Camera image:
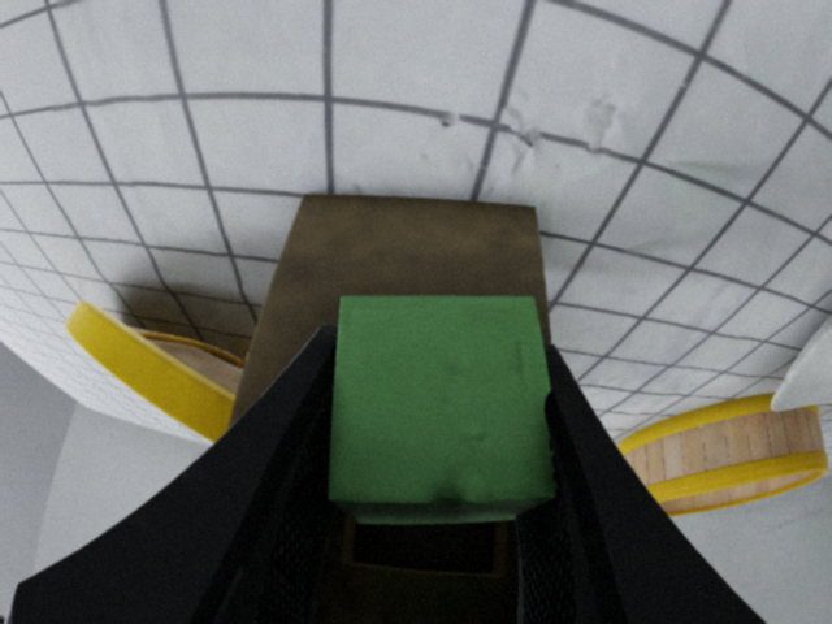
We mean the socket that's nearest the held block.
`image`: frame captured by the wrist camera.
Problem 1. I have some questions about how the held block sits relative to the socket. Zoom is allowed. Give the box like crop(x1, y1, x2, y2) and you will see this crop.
crop(210, 190, 620, 600)
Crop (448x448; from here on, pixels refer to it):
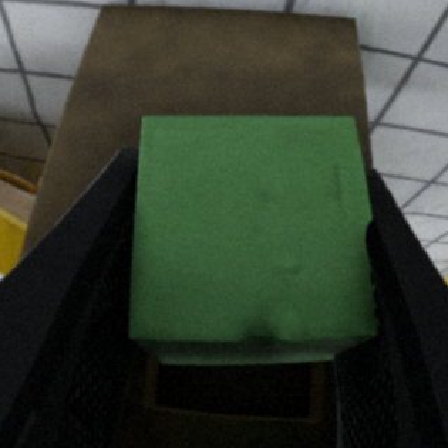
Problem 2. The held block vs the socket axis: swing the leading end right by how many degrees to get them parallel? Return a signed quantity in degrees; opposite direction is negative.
1
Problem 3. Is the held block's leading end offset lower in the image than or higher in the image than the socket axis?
higher
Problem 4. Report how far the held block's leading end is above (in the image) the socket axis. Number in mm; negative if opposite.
10.3
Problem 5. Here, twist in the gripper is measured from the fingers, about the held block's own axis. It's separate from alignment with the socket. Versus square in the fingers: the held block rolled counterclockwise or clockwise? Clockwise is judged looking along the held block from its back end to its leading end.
counterclockwise
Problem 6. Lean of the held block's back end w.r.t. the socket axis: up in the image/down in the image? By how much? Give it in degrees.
1° up
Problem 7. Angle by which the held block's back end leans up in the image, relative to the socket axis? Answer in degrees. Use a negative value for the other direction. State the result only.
1
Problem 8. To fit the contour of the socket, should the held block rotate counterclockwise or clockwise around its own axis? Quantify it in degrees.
6° clockwise
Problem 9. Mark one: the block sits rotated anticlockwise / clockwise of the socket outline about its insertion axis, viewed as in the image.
anticlockwise
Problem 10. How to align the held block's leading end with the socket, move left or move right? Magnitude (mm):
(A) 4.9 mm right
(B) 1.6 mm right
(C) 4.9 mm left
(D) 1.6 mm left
D
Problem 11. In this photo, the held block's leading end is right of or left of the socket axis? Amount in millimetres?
1.6 mm right
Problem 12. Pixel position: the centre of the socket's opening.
[239, 329]
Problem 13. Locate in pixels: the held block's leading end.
[246, 279]
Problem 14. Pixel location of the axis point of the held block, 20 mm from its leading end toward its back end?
[252, 246]
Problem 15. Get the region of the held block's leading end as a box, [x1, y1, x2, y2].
[161, 200, 334, 365]
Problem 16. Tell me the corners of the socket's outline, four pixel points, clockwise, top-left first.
[165, 238], [326, 250], [321, 422], [141, 407]
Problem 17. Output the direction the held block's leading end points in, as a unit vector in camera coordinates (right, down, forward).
[0.00, 0.56, 0.83]
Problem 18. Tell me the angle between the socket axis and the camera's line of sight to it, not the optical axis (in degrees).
8
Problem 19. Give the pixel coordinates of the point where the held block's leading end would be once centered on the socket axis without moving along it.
[239, 329]
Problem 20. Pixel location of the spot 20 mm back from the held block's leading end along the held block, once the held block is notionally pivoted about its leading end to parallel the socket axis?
[251, 248]
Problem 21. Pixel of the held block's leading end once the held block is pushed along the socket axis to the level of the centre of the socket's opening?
[246, 280]
